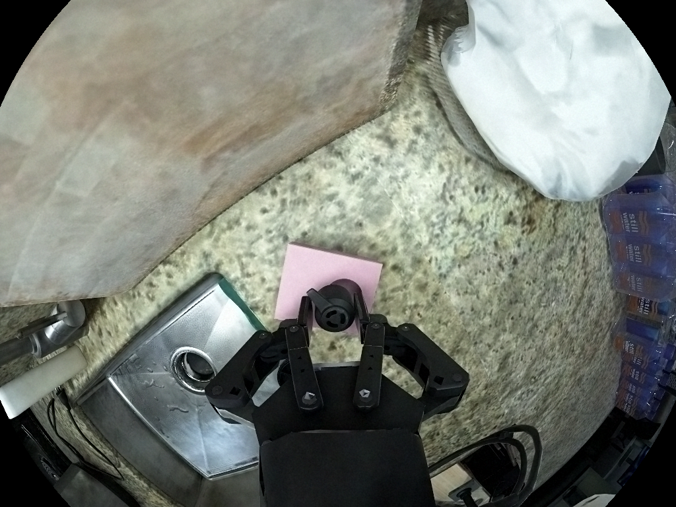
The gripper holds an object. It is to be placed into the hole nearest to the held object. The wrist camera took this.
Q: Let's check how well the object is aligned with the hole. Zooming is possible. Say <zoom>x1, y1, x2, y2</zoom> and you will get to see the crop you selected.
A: <zoom>260, 260, 370, 370</zoom>
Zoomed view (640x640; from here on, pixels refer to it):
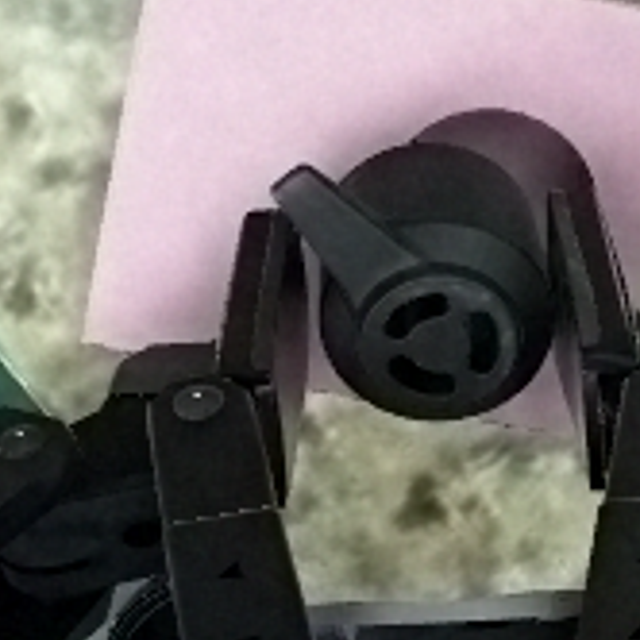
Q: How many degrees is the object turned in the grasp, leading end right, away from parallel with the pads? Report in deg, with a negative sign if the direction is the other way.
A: -2
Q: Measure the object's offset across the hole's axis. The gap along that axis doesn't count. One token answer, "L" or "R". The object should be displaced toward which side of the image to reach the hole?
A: R
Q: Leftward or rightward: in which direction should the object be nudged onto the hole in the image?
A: Rightward
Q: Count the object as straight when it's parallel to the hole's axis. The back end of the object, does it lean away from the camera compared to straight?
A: Yes
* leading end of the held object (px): [428, 239]
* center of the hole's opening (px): [490, 212]
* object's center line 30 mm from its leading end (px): [443, 339]
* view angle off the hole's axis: 16°
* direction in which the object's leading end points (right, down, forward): [-0.08, -0.25, 0.97]
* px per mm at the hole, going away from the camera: 6.5
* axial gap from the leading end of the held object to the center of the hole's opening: 5.7 mm
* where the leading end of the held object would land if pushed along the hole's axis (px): [426, 228]
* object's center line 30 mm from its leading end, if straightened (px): [442, 306]
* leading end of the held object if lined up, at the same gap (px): [493, 222]
